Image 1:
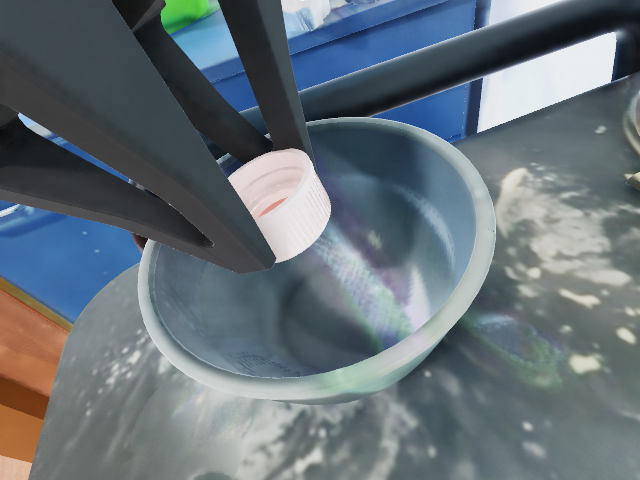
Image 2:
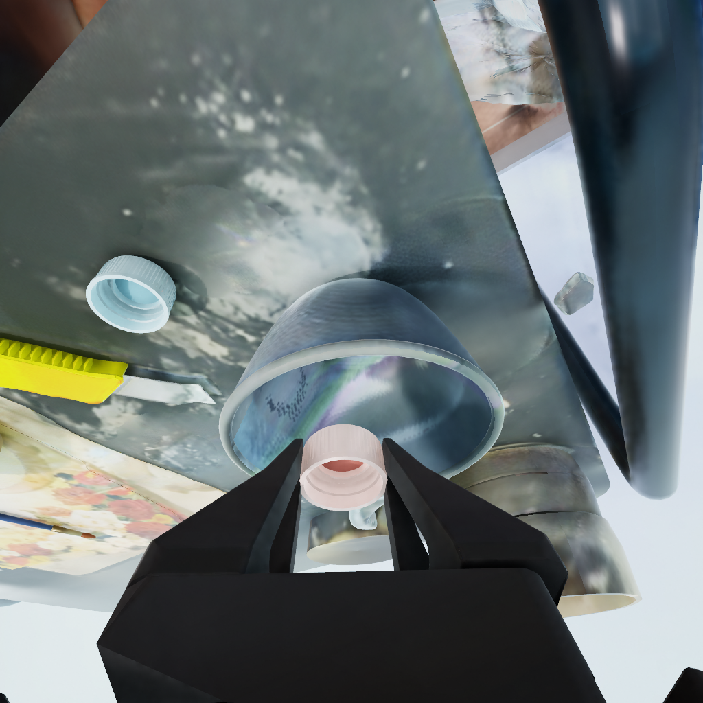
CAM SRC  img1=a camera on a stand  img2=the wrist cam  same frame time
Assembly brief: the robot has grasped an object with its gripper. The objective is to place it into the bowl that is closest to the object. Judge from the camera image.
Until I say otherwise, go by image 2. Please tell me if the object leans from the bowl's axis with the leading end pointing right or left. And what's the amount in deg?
0°

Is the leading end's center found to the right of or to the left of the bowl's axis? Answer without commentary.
Left

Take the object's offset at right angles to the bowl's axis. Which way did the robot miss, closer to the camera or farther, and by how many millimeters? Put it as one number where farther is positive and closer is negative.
-2.0 mm

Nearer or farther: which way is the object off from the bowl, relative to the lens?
Nearer

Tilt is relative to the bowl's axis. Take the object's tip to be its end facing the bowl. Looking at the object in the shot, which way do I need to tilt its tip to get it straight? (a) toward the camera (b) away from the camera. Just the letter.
a

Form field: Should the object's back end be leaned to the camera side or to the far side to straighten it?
The back end should be leaned 11° to the far side.
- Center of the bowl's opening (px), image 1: (302, 213)
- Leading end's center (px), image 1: (285, 225)
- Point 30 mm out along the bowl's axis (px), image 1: (271, 130)
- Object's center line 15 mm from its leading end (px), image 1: (259, 188)
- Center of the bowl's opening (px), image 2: (362, 444)
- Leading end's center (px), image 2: (342, 449)
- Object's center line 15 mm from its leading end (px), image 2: (343, 483)
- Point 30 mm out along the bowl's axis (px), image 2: (368, 522)
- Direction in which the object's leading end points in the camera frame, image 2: [-0.04, -0.57, 0.82]
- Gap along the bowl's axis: 2.9 mm
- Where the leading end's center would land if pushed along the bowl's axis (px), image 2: (342, 443)
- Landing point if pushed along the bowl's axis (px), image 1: (288, 232)
